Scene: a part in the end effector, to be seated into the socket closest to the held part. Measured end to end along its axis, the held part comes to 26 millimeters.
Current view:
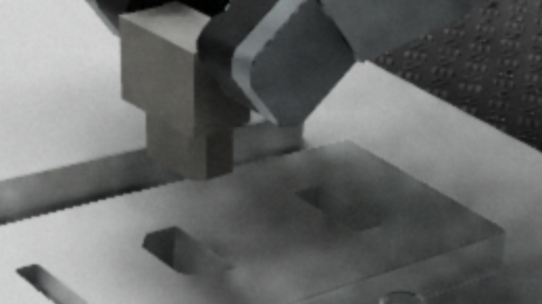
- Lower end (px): (186,161)
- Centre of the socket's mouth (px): (183,252)
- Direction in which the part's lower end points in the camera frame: [-0.09, 0.87, 0.49]
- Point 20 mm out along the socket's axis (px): (191,153)
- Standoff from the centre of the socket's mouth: 16.9 mm
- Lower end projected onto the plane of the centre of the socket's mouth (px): (180,243)

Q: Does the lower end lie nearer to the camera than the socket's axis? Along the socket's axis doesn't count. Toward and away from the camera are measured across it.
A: No

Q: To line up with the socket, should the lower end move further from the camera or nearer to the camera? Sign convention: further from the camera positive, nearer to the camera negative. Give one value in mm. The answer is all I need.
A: -3.3

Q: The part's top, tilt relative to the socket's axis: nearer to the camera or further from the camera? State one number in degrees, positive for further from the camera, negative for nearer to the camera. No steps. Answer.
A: -1.2

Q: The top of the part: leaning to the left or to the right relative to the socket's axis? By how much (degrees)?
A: Left, 4.4°

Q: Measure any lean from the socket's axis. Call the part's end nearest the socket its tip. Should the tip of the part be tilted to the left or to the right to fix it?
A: The tip should be tilted to the left.
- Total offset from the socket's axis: 3.4 mm
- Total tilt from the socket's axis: 4.5°
